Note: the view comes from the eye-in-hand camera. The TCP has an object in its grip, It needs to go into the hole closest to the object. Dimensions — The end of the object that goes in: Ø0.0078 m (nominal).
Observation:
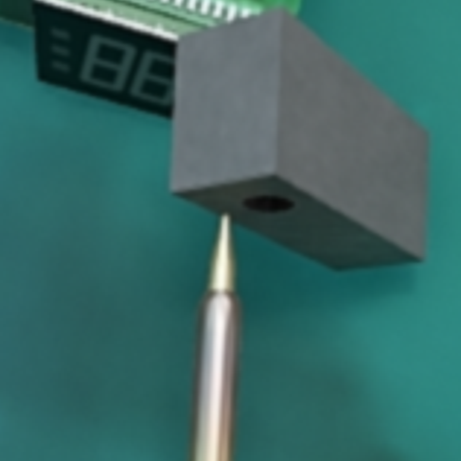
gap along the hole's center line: 2 mm
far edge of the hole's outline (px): (267, 212)
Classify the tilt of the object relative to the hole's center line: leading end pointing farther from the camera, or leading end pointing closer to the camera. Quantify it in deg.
0 deg
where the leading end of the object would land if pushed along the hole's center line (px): (226, 203)
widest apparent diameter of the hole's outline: 53 px
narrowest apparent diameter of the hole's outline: 16 px
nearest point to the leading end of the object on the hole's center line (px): (267, 214)
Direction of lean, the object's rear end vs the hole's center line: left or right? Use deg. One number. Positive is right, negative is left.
-1
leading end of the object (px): (225, 213)
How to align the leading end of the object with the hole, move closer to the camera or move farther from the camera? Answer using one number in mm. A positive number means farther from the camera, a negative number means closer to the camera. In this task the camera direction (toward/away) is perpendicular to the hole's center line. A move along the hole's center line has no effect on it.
0
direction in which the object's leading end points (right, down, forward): [0.06, -1.00, 0.07]
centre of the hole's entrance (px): (268, 204)
